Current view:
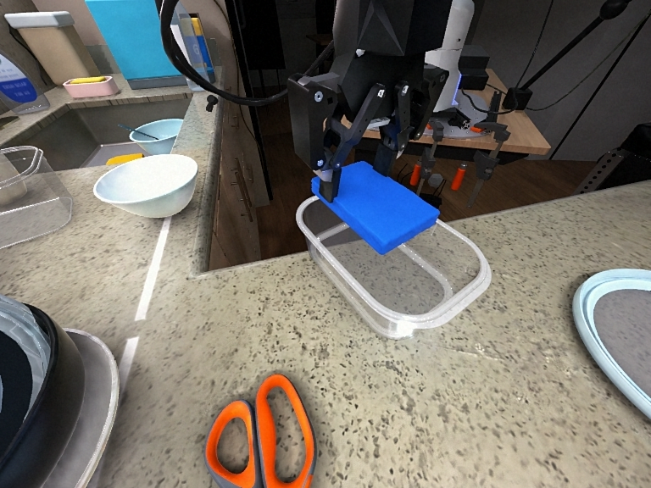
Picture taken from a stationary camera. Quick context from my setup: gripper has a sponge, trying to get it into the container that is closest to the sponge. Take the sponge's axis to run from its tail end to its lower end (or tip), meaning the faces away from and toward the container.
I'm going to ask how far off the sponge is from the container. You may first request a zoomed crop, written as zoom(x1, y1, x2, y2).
zoom(200, 88, 600, 488)
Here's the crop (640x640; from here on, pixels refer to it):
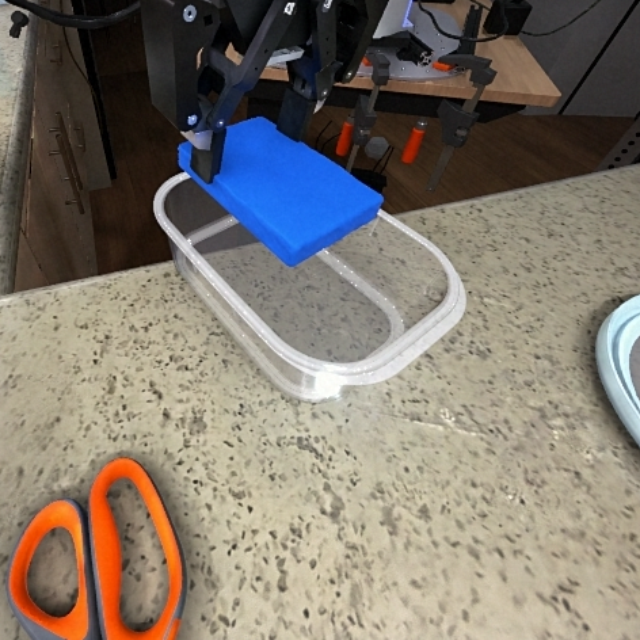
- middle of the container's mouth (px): (291, 229)
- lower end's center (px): (270, 190)
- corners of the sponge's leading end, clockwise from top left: (175, 164), (258, 135), (379, 219), (288, 270)
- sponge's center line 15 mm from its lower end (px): (274, 170)
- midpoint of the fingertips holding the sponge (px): (245, 165)
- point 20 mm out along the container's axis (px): (296, 205)
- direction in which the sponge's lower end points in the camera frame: [-0.02, 0.68, 0.73]
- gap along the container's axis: 14.8 mm
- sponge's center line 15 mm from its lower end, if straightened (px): (273, 170)
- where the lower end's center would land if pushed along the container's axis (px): (268, 207)
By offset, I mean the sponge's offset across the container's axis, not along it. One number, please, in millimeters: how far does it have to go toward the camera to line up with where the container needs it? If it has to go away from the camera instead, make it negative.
+18.4 mm
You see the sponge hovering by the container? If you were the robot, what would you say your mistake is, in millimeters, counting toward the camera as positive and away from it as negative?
-18.4 mm
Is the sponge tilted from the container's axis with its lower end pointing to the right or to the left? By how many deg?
left, 2°
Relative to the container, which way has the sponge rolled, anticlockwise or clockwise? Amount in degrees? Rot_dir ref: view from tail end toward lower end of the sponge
0°
